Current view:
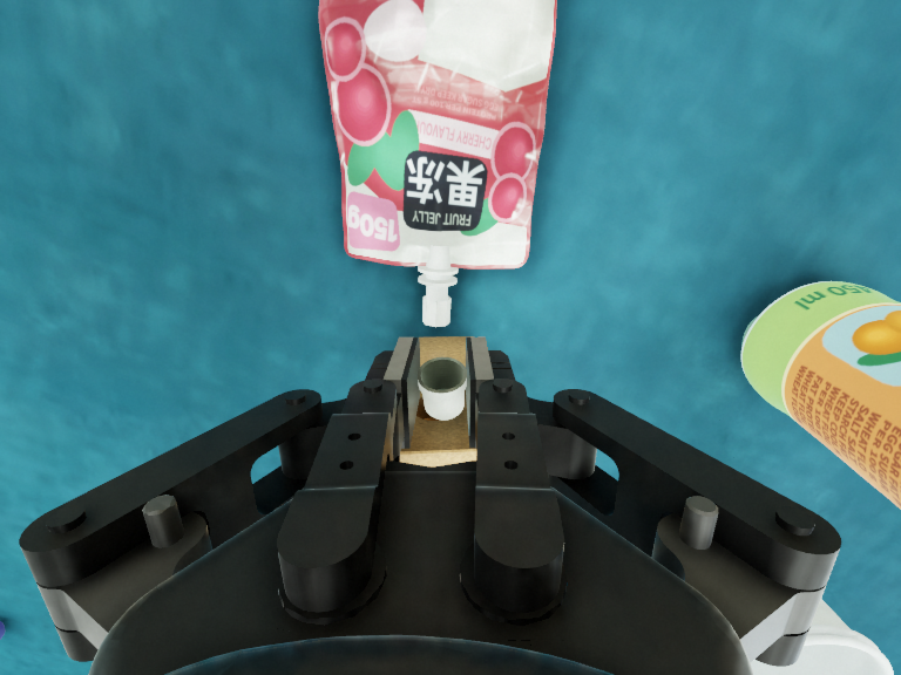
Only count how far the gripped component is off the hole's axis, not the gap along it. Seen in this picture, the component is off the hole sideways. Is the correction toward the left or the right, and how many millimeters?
Toward the left, 3.8 mm
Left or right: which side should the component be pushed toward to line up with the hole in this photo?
left
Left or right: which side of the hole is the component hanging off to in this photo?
right
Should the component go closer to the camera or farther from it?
Farther
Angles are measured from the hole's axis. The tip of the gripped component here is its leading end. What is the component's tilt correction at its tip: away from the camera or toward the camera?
The tip needs 17° toward the camera.
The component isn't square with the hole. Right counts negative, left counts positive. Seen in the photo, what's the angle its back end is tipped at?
4°
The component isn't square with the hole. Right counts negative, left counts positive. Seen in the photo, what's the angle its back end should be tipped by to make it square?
-4°
